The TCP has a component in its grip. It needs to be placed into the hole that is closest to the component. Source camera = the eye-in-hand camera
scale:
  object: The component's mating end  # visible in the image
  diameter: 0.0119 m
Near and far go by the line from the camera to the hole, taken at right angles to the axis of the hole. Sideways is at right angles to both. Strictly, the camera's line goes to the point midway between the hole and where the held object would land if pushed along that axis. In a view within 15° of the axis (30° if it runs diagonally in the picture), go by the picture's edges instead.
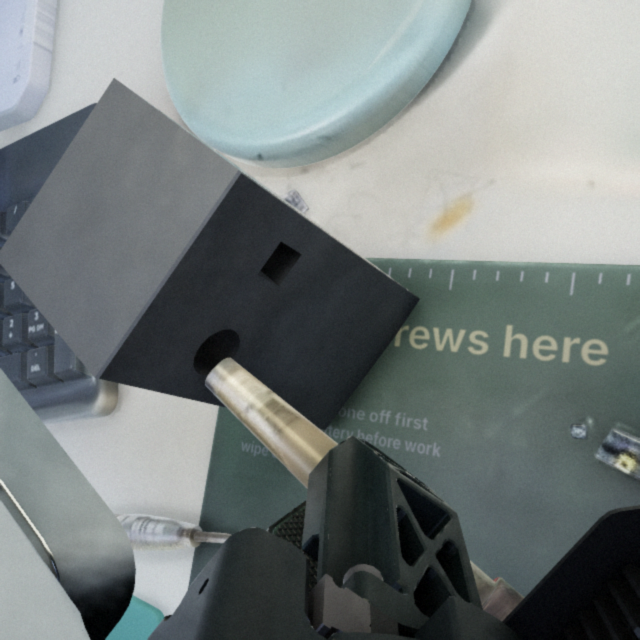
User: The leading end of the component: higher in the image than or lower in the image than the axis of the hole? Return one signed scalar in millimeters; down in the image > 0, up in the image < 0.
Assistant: 3.2

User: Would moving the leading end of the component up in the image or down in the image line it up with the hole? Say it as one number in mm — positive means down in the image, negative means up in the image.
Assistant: -3.2

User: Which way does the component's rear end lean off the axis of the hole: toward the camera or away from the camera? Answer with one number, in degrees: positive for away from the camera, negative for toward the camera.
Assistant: 18

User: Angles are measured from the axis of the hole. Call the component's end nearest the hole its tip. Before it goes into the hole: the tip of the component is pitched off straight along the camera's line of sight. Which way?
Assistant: Toward the lens

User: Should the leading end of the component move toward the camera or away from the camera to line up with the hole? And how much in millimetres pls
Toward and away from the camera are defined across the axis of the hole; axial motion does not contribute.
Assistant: Away, 4.9 mm

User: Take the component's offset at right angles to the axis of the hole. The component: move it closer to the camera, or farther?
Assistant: Farther

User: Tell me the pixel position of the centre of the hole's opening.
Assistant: x=217, y=352

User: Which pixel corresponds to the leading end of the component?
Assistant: x=217, y=371

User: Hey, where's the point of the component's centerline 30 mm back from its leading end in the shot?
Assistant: x=309, y=454

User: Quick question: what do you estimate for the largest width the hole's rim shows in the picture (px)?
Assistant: 56 px

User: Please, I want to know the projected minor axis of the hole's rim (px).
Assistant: 33 px

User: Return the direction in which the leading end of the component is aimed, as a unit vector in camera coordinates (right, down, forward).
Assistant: [-0.74, -0.63, 0.23]

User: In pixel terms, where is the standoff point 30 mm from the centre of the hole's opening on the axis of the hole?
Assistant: x=292, y=426

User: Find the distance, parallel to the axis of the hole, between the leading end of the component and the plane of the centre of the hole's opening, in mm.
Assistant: 7.5 mm

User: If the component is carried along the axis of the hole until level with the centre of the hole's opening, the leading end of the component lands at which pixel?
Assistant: x=199, y=353
